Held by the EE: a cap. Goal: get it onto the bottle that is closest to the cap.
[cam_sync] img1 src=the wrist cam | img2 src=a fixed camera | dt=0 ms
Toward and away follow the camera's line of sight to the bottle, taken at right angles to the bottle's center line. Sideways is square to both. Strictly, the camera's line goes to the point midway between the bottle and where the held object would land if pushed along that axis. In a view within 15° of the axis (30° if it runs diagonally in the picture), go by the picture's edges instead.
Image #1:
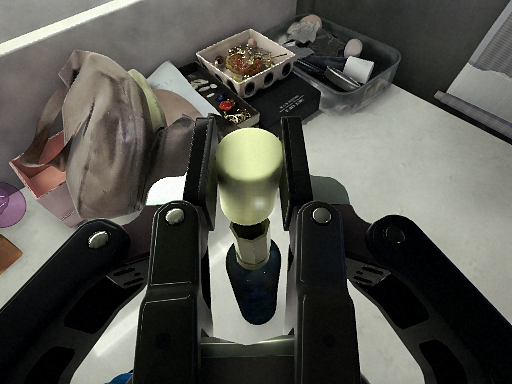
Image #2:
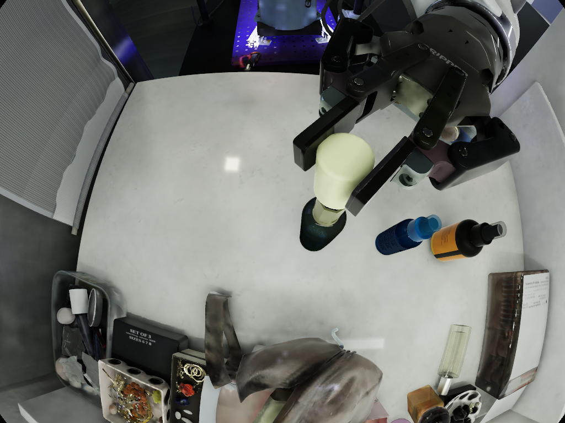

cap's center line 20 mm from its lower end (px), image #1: (248, 176)
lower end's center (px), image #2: (336, 189)
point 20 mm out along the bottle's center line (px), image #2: (340, 185)
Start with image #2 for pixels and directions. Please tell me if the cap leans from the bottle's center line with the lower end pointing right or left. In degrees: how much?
4° right
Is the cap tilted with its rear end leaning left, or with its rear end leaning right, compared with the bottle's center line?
left
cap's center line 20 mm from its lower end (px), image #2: (343, 171)
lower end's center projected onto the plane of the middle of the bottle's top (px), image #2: (331, 199)
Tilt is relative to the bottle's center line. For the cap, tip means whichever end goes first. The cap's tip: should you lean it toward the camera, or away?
away
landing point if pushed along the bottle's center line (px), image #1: (250, 219)
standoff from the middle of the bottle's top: 17.8 mm
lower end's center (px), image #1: (248, 201)
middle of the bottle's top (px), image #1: (249, 224)
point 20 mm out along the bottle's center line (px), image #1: (246, 203)
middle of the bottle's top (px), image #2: (334, 196)
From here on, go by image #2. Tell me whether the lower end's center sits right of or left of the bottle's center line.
left
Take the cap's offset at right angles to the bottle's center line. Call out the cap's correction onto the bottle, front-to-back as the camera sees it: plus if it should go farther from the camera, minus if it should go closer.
+2.4 mm
